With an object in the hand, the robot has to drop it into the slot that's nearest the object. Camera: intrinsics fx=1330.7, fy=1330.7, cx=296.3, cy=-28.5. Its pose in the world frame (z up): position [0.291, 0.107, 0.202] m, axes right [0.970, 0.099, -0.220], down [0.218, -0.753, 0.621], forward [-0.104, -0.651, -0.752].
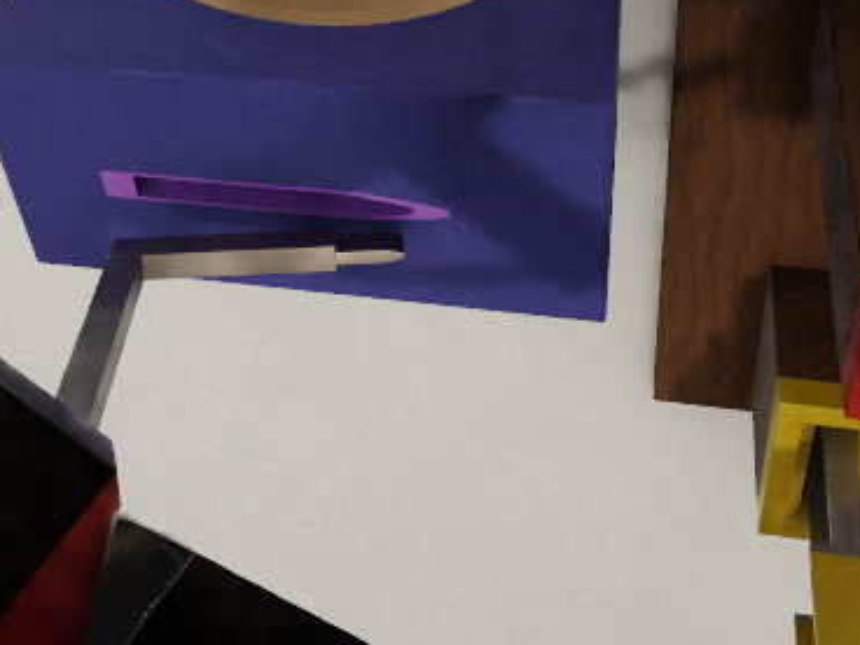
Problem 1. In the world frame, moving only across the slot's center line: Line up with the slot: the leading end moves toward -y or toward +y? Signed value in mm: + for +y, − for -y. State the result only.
4.3
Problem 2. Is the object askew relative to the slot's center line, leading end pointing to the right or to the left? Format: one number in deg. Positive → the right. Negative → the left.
-4
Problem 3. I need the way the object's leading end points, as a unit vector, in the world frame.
[-0.12, -0.44, -0.89]
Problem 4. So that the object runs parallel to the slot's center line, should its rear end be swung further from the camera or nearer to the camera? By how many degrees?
Further, 27°
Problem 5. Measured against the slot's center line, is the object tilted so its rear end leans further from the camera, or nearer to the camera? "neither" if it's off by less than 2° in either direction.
Nearer
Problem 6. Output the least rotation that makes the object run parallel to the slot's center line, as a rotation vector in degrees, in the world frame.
[26, -7, 0]
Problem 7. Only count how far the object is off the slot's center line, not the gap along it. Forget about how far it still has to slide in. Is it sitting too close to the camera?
No
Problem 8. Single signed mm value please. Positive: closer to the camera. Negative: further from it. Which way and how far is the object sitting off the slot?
-4.3
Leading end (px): (258, 244)
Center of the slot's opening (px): (270, 198)
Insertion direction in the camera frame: [0.22, -0.62, 0.75]
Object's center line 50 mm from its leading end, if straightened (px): (176, 505)
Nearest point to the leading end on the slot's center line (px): (260, 229)
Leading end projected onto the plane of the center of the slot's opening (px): (268, 213)
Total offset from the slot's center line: 4.3 mm
